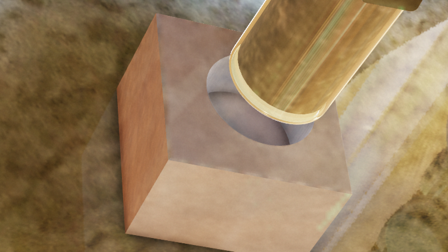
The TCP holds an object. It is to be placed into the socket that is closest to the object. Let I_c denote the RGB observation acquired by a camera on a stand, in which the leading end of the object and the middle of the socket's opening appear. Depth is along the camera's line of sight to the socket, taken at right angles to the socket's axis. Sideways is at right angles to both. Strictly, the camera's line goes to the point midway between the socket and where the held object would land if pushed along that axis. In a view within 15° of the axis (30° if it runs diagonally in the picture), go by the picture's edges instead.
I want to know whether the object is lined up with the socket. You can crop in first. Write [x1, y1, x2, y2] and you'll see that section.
[190, 0, 440, 250]
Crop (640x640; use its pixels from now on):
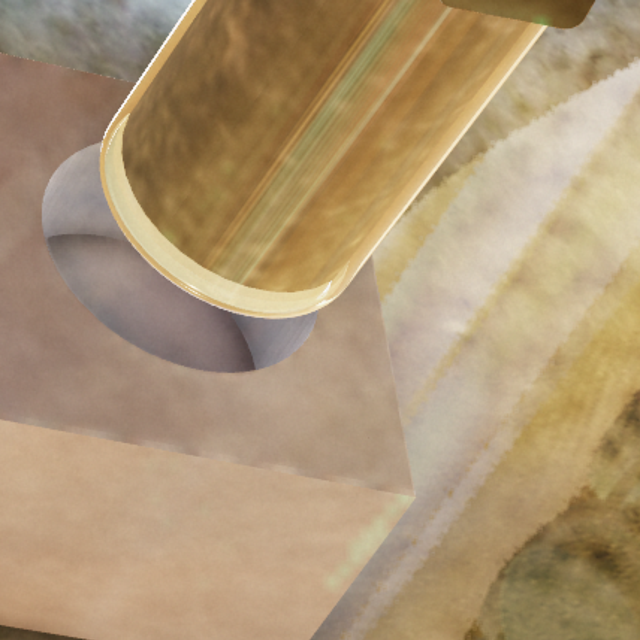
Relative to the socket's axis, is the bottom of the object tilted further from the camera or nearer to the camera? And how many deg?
nearer, 1°
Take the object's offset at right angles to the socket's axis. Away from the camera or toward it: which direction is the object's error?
Away from the camera.
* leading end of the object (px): (221, 214)
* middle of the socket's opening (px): (182, 253)
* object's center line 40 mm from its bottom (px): (344, 43)
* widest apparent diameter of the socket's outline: 302 px
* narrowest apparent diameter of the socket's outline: 200 px
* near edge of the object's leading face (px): (173, 291)
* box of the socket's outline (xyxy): [42, 138, 319, 372]
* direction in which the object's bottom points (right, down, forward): [-0.43, 0.61, 0.67]
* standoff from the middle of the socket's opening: 4.2 mm
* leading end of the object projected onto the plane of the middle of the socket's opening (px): (210, 231)
